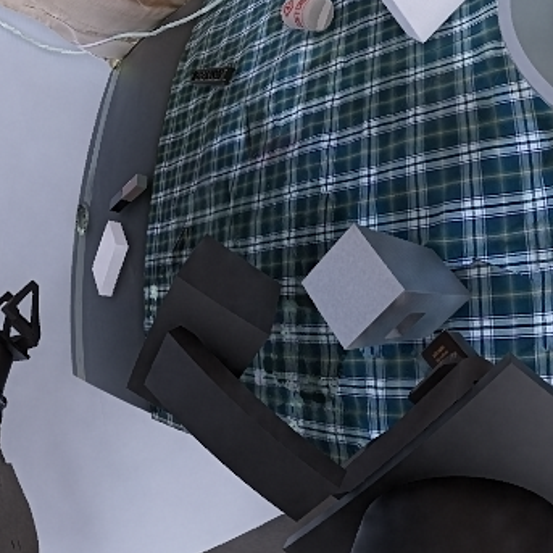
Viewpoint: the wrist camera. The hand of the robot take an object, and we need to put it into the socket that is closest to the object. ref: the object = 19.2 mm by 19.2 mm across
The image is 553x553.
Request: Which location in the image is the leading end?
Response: [438, 341]

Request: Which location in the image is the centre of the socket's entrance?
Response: [405, 325]

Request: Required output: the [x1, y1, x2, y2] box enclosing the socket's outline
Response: [383, 312, 426, 339]

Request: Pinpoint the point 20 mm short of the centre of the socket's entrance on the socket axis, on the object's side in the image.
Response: [429, 355]

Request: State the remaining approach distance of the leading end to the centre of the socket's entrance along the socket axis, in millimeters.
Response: 16.4 mm

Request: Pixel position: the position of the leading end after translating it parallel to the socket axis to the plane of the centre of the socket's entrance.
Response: [419, 317]

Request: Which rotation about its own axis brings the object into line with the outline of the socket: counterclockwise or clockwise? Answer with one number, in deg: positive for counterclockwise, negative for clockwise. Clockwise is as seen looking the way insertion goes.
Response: +1

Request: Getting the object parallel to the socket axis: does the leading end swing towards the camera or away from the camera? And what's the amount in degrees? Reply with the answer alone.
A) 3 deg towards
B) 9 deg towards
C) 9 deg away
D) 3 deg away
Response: B

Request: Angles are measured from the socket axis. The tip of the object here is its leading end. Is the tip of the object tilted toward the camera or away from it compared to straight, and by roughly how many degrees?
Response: Away from the camera, 9°

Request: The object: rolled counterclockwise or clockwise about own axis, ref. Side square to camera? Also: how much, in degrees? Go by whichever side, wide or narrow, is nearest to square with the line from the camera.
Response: 20 deg counterclockwise

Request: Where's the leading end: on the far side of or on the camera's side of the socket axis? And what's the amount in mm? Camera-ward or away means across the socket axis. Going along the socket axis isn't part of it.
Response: Hard to tell from this view: probably between 3.0 mm to the far side and 16.0 mm to the far side. A closer look or another angle would help.
